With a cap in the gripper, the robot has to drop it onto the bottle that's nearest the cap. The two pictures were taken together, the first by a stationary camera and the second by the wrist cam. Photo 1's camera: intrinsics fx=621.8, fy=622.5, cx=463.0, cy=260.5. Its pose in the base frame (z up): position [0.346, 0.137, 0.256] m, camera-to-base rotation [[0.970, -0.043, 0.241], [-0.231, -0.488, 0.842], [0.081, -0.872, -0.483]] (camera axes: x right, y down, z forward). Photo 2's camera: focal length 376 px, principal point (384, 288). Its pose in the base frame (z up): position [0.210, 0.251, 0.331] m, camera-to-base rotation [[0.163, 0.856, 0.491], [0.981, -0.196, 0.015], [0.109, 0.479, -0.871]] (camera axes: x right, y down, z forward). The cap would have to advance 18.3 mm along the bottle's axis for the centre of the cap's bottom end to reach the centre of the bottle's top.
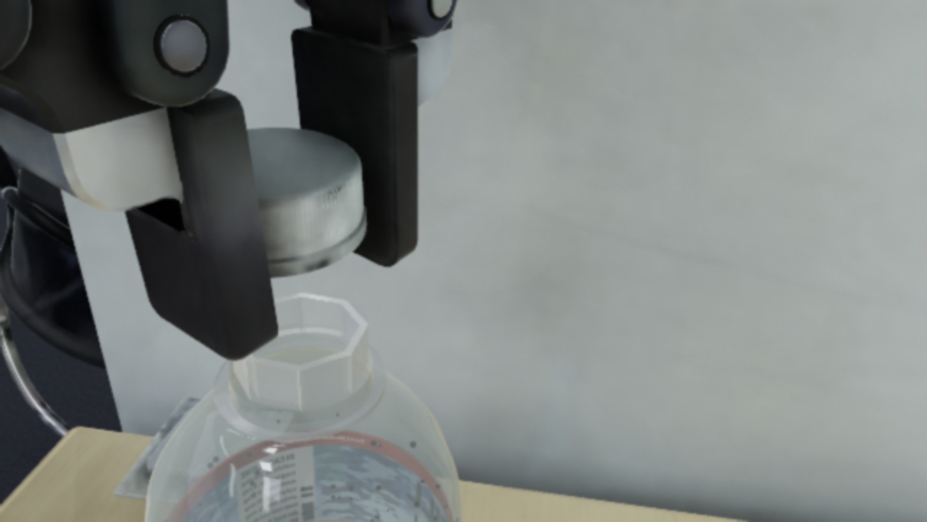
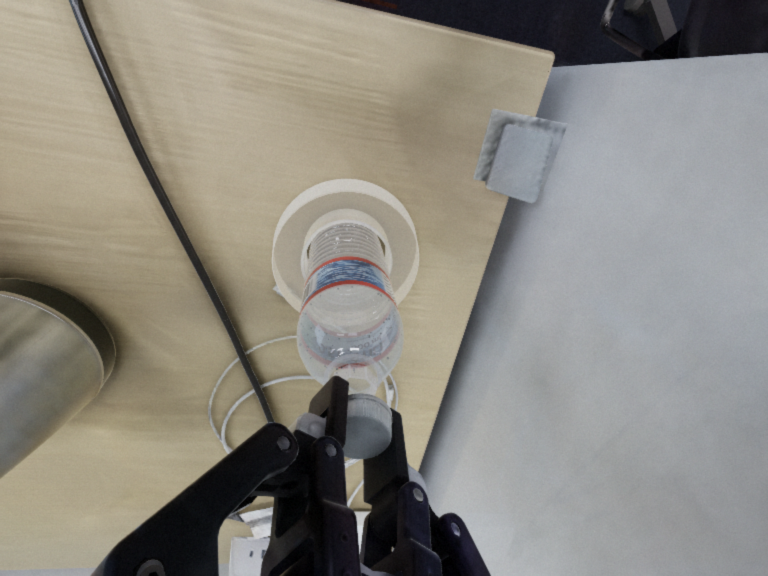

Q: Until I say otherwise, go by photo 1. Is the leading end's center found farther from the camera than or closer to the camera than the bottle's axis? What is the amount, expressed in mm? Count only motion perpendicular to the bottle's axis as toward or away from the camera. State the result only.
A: Farther, 2.9 mm
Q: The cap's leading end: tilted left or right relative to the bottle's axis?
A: Right
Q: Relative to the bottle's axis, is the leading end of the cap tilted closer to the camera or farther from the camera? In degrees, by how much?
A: Farther, 5°
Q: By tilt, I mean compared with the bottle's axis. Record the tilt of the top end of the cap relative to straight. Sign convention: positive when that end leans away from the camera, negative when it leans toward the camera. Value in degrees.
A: -5°
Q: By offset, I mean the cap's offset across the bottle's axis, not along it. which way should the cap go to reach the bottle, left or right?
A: right
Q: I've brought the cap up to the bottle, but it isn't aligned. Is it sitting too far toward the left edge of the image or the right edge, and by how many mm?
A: The left edge, 2.6 mm
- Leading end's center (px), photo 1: (277, 227)
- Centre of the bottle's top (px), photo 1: (300, 328)
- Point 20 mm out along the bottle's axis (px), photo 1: (294, 225)
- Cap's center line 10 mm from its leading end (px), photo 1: (272, 172)
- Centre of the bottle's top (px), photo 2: (353, 393)
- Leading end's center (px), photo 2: (360, 416)
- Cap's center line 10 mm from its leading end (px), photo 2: (359, 434)
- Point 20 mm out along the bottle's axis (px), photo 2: (355, 425)
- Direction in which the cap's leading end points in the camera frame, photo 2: [-0.03, -0.47, 0.88]
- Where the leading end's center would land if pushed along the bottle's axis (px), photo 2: (358, 388)
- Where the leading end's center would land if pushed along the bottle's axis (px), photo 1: (284, 320)
